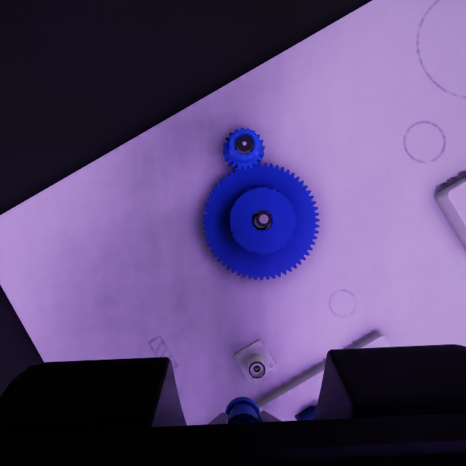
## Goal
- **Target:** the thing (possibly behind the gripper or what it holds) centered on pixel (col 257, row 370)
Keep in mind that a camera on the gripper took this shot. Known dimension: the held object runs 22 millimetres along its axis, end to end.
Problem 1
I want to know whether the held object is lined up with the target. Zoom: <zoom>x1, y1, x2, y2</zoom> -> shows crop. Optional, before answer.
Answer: <zoom>200, 356, 310, 466</zoom>
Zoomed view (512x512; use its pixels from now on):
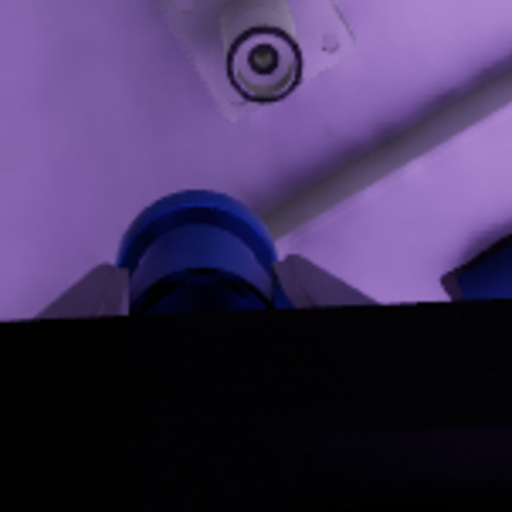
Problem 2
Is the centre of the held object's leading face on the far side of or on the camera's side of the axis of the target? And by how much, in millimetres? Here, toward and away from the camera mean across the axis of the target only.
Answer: Far side, 6 mm
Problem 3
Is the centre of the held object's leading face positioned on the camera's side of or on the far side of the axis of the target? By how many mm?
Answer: Far side, 6 mm
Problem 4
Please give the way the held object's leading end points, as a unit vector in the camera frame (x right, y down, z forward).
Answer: [0.00, 0.03, 1.00]
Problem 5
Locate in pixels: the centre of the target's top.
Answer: (264, 65)
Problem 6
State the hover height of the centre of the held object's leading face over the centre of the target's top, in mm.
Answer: 33 mm
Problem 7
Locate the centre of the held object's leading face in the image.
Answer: (196, 270)
